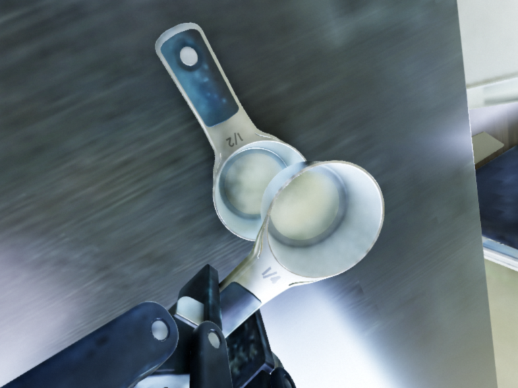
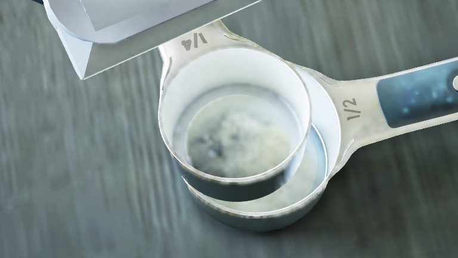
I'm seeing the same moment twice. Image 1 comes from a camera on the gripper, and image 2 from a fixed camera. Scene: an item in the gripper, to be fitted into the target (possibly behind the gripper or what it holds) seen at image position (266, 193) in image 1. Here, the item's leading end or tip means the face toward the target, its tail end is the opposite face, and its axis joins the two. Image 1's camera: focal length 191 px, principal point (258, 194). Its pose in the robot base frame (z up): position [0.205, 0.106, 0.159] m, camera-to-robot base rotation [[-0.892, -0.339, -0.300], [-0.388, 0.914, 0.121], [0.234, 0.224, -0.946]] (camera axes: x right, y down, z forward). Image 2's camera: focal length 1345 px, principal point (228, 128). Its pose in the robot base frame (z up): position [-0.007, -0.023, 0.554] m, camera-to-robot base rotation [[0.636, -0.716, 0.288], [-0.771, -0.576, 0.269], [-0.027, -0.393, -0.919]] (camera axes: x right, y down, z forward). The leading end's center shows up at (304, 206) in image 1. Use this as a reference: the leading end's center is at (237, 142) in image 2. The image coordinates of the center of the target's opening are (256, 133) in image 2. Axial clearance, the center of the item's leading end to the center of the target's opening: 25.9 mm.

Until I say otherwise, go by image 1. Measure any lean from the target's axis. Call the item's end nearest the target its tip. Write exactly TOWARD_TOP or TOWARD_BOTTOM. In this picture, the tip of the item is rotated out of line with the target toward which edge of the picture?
TOWARD_TOP
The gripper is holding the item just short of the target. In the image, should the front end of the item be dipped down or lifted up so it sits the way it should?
down
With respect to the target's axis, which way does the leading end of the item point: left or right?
right
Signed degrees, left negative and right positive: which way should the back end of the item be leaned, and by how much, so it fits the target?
+4°
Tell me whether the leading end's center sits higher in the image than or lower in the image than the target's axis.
lower
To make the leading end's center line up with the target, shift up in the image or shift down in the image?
up
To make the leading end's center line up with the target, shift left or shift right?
left
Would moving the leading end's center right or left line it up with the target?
left
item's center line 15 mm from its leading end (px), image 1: (316, 216)
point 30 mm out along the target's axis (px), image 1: (281, 205)
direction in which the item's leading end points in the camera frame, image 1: [-0.17, -0.27, 0.95]
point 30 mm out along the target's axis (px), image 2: (255, 104)
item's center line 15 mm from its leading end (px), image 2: (236, 124)
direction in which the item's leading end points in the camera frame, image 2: [0.05, 0.46, 0.89]
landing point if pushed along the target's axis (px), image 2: (239, 166)
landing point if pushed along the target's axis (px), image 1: (288, 196)
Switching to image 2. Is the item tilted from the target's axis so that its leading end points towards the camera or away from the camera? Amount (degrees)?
4° towards
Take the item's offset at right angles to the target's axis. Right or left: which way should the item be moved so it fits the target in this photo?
right
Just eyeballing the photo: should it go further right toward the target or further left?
It should go further right.
